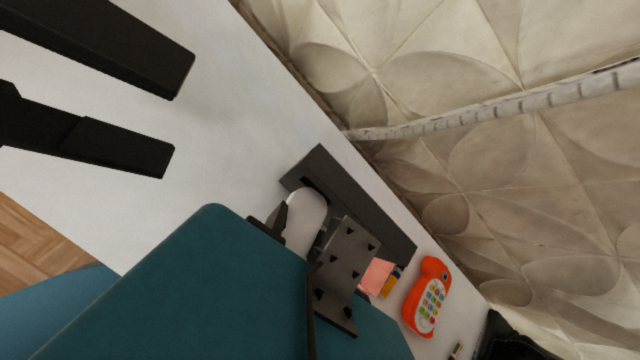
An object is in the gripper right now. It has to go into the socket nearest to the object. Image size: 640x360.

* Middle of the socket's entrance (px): (316, 192)
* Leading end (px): (314, 193)
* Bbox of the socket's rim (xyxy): [299, 176, 333, 206]
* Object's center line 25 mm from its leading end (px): (304, 212)
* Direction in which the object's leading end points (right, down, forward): [0.42, -0.74, 0.53]
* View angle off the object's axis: 62°
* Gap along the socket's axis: 2.8 mm
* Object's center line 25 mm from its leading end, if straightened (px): (299, 210)
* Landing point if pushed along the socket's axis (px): (316, 191)

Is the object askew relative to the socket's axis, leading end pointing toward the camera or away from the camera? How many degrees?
11° away

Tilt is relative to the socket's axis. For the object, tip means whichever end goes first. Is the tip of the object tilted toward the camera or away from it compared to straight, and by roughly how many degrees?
Away from the camera, 11°

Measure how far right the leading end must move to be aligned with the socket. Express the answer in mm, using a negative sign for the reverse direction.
0.3

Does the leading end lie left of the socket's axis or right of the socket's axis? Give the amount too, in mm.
0.3 mm left

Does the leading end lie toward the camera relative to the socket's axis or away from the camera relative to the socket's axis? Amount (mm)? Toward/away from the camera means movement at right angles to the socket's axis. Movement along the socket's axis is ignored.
Hard to tell from this view: probably between 12.0 mm toward and 3.0 mm away. A closer look or another angle would help.

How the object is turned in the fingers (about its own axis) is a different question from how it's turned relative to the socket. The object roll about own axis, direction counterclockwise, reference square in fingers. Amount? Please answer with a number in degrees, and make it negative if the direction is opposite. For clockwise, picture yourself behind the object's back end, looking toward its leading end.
1

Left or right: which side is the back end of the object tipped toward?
Right

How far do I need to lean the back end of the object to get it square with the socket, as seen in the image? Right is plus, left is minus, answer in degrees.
-11°
